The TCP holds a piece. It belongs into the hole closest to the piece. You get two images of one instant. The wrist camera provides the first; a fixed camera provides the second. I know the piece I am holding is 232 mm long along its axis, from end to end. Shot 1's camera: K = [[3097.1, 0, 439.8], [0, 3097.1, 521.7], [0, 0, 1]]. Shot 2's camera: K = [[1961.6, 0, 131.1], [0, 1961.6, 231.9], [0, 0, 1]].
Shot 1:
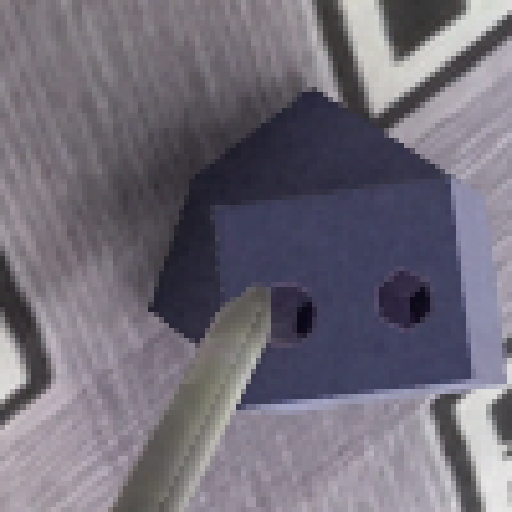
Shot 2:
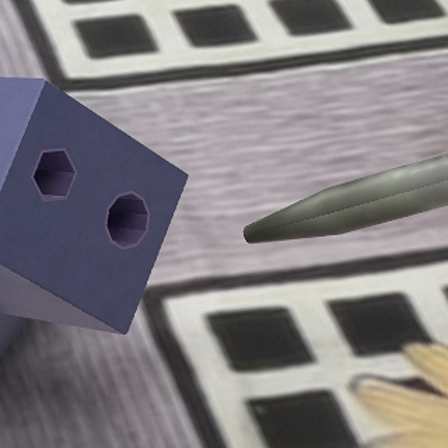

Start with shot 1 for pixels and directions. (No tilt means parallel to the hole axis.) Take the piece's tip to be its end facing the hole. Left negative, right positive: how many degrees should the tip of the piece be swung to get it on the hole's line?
4°
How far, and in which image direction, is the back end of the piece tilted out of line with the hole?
4° to the right
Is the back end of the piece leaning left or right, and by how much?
Right, 4°
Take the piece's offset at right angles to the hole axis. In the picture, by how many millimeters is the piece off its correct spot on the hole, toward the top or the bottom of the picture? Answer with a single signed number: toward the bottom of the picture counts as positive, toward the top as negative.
-1 mm
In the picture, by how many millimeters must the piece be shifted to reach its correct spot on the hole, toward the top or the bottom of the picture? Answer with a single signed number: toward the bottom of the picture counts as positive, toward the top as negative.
+1 mm
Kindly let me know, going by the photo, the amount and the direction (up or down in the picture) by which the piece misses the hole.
Up, 1 mm
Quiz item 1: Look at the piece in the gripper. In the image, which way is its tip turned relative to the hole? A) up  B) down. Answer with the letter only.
A
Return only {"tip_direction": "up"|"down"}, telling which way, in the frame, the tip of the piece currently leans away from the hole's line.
{"tip_direction": "up"}
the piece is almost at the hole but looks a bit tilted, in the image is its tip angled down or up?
its tip is angled up.
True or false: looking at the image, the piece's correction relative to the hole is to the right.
False
